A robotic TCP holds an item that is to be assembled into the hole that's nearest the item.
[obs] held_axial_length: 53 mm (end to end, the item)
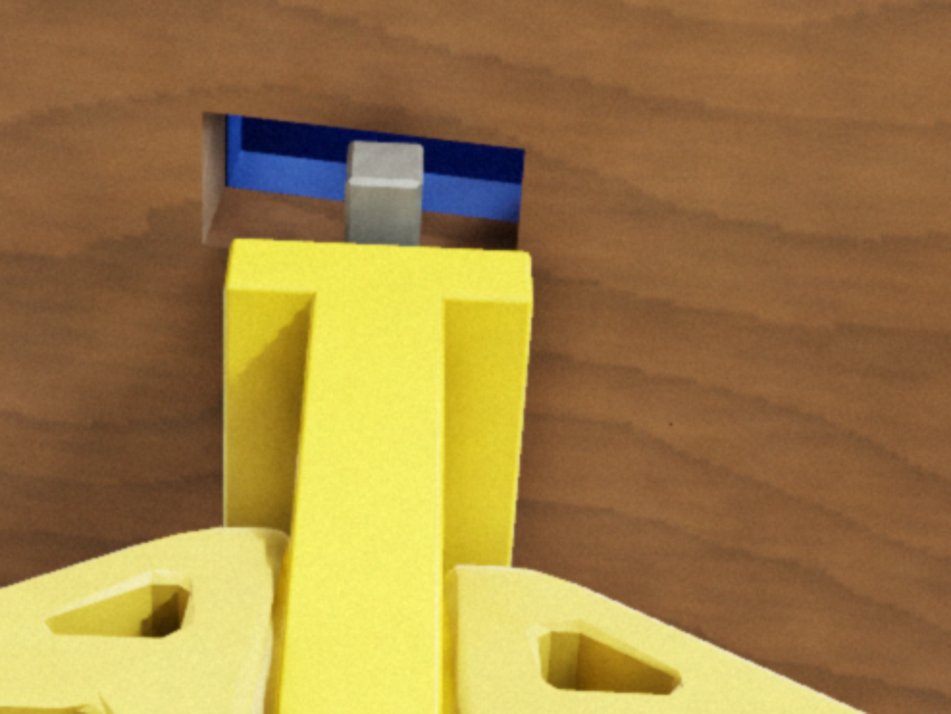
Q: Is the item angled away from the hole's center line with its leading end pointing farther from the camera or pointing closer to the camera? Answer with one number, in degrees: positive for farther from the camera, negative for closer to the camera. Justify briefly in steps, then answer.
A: If it were straight, the item would be seen about 37° from end-on
It's seen about 36° from end-on
Its tail end leans 37 - 36 = 1° closer to the camera, so its leading end points farther from the camera
Answer: +1
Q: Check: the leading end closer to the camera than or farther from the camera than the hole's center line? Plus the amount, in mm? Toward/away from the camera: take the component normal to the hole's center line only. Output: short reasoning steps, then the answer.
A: Leading end at [380, 261], hole at [359, 197]
Gap along the axis ≈ 3.6 mm
Pushed straight in, it lands at [390, 224]
Its miss has a component of 17.2 px farther from the camera
Scale that way ≈ 14.43 px/mm
Offset = 17.2 / 14.43 = 1.2 mm
Answer: farther, 1.2 mm
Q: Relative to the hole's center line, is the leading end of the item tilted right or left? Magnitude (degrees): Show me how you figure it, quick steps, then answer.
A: Leading end at [380, 261]
30 mm back along its center line: [361, 672]
If it were straight, that would be at [275, 668]
The difference has a component of 83.8 px right
At about 23.02 px/mm, that's 83.8 / 23.02 = 3.6 mm
Its tail end leans asin(3.6 / 30) = 7° that way, so its leading end points left
Answer: left, 7°
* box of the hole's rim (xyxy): [204, 113, 523, 280]
